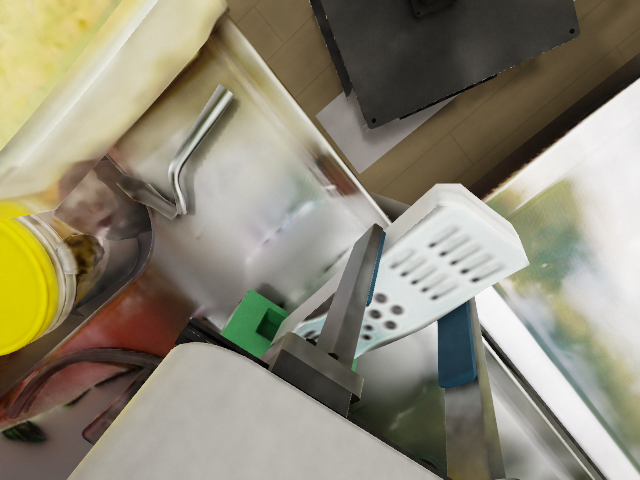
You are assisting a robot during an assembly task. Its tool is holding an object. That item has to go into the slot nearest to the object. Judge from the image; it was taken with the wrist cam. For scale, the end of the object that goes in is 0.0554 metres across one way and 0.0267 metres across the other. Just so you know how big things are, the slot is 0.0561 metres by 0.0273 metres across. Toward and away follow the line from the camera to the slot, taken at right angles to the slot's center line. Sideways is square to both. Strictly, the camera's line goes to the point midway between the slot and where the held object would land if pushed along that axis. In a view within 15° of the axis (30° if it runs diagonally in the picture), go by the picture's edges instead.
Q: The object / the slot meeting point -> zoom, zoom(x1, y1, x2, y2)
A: zoom(60, 70, 440, 450)
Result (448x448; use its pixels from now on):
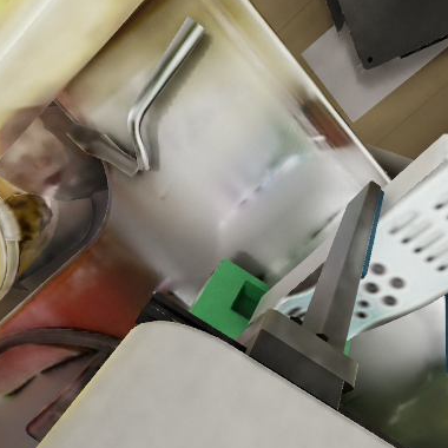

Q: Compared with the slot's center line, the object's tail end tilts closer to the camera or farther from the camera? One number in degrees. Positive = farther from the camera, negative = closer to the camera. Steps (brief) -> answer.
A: If it were straight, the object would be seen about 35° from end-on
It's seen about 37° from end-on
Its tail end leans 37 - 35 = 2° farther from the camera, so its leading end points closer to the camera
Answer: 2

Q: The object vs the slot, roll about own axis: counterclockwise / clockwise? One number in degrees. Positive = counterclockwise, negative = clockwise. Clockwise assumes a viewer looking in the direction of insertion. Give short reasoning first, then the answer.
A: Across its leading end, its midline runs from [254, 310] to [317, 351]
Matched to the slot, that would run from [254, 310] to [317, 351]
So it's rolled about 0°
Answer: 0

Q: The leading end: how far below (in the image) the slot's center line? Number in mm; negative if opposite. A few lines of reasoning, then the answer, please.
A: Leading end at [286, 331], slot at [270, 313]
Gap along the axis ≈ 6.1 mm
Pushed straight in, it lands at [282, 334]
Its miss has a component of 24.1 px down in the image
Scale that way ≈ 1.42 px/mm
Offset = 24.1 / 1.42 = 17.0 mm
Answer: 17.0

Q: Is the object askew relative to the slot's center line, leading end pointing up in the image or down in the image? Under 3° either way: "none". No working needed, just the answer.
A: none

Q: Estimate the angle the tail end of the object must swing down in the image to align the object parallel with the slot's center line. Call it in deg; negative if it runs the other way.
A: -1

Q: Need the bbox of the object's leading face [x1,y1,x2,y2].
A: [247, 296, 321, 368]

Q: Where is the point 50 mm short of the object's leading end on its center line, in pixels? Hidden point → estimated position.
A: [327, 302]

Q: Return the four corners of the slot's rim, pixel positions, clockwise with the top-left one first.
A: [245, 279], [306, 317], [296, 349], [229, 308]

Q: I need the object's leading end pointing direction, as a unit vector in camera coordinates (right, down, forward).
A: [-0.54, 0.58, 0.61]

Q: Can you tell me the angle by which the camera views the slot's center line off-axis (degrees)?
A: 35°

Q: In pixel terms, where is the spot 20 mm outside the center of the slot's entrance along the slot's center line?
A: [283, 302]

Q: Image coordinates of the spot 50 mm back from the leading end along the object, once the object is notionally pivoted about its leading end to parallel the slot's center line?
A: [325, 302]
